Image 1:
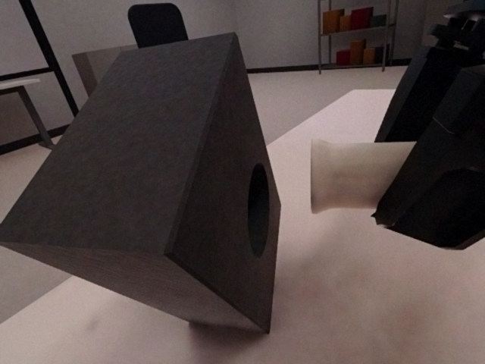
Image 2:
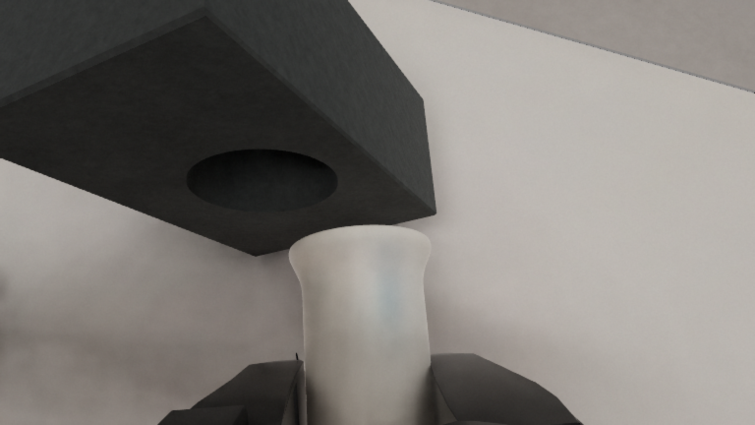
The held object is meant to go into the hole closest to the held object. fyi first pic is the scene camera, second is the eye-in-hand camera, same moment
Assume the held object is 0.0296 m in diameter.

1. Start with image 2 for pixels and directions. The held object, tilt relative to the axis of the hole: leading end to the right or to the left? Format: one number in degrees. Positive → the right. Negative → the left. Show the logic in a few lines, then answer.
Leading end at (359, 247)
30 mm back along its center line: (370, 396)
If it were straight, that would be at (369, 396)
The difference has a component of 1.4 px to the right
At about 5.21 px/mm, that's 1.4 / 5.21 = 0.3 mm
Its tail end leans asin(0.3 / 30) = 1° that way, so its leading end points to the left
Answer: -1

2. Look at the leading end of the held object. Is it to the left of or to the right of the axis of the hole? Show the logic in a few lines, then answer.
Leading end at (359, 247), hole at (263, 184)
Gap along the axis ≈ 16.8 mm
Pushed straight in, it lands at (355, 175)
Its miss has a component of 91.7 px to the right
Scale that way ≈ 4.53 px/mm
Offset = 91.7 / 4.53 = 20.2 mm
Answer: Right

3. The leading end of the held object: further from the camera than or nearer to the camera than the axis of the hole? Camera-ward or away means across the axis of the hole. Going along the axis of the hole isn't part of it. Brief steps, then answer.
Image 2: leading end at (359, 247), hole at (263, 184)
Image 1: leading end at (311, 176), hole at (260, 209)
Let g be the gap along the axis, d the offset away from image 2's camera, and s the offset to the right in image 2
s ≈ 20.3 mm
In image 2 it looks 12.9 mm out along the axis: 0.91 g + 0.42 d - 0.04 s = 12.9
In image 1 it looks -13.5 mm across the axis (down is positive): 0.86 d - 0.5 s = -13.5
Solving: g = 16.9 mm, d = -3.9 mm
Answer: Nearer

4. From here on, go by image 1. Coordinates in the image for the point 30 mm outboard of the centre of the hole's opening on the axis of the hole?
(352, 211)

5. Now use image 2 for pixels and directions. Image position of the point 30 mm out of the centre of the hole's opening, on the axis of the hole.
(263, 318)

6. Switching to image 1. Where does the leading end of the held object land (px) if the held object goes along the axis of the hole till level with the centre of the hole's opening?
(269, 176)

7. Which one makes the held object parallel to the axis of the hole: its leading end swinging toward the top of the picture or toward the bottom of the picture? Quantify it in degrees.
1 degree down
